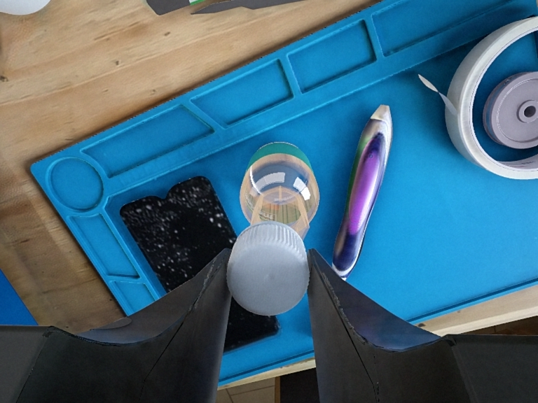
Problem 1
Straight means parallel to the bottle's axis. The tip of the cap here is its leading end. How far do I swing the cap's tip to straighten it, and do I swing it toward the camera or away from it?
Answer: 6.4°, toward the camera
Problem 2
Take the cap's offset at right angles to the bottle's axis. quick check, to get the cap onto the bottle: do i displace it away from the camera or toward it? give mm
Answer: toward the camera, 9.3 mm
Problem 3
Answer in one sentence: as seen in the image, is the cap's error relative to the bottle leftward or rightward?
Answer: Its error is leftward.
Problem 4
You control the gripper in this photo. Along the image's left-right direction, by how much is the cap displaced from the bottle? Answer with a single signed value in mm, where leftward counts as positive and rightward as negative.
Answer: +4.4 mm
